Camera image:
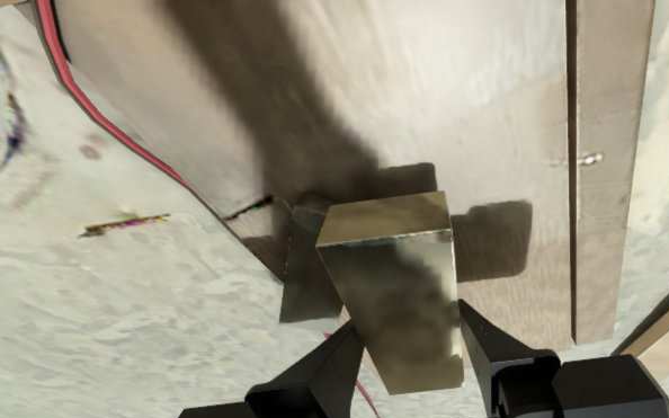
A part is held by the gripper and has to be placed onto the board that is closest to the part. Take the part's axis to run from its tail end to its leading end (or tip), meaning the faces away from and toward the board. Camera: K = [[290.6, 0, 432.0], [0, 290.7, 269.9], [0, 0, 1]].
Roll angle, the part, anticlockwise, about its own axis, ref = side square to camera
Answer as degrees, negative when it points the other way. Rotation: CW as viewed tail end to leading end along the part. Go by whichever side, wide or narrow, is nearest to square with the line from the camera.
+9

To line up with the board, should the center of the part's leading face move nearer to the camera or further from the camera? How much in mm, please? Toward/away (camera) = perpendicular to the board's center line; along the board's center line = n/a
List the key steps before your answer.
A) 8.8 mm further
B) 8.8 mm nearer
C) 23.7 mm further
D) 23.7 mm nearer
Leading end at x=410, y=295, board at x=422, y=258
Gap along the axis ≈ 27.8 mm
Pushed straight on, it lands at x=410, y=268
Its miss has a component of 9.1 px further from the camera
Scale that way ≈ 1.03 px/mm
Offset = 9.1 / 1.03 = 8.8 mm
=> B

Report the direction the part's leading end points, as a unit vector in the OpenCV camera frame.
[-0.06, -0.68, 0.73]

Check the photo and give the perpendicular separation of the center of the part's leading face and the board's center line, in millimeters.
12.8 mm
